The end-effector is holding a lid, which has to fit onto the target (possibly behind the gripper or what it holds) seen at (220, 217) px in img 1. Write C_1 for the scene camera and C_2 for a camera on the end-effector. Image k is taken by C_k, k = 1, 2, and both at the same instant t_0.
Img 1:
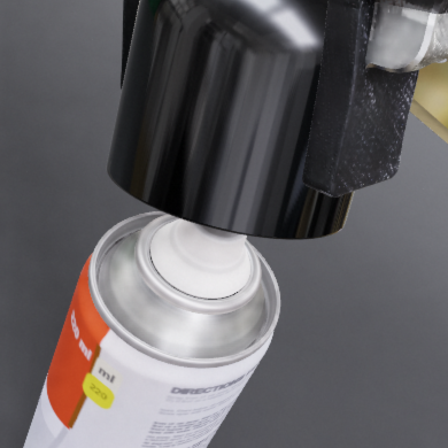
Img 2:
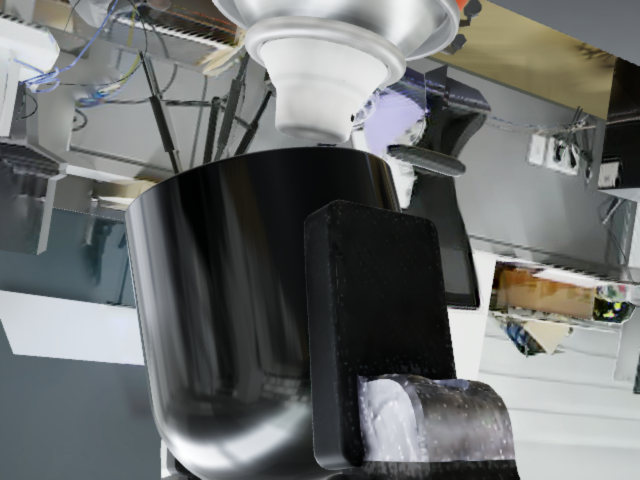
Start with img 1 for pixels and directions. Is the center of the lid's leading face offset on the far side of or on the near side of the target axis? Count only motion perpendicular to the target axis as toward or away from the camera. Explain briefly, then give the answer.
Img 1: leading end at (230, 191), target at (220, 217)
Img 2: leading end at (261, 203), target at (311, 135)
Let g be the gap along the axis, d the offset away from img 1's camera, and s the offset to the right in img 1
s ≈ -0.5 mm
In img 1 it looks 6.3 mm out along the axis: 0.74 g + 0.67 d = 6.3
In img 2 it looks -7.4 mm across the axis (right is positive): 1.0 d + 0.09 s = -7.4
Solving: g = 15.2 mm, d = -7.4 mm
=> near side
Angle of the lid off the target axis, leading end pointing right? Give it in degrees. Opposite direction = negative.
11
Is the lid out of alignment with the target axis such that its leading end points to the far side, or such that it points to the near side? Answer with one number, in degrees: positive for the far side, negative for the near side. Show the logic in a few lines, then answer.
If it were straight, the lid would be seen about 50° from end-on
It's seen about 73° from end-on
Its back end leans 73 - 50 = 23° to the far side, so its leading end points to the near side
=> -23
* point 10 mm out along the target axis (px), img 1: (234, 188)
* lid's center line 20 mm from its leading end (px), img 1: (251, 104)
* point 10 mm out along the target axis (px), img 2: (302, 184)
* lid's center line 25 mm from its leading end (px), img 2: (285, 327)
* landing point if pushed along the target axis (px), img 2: (274, 129)
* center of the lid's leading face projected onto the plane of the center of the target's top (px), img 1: (209, 236)
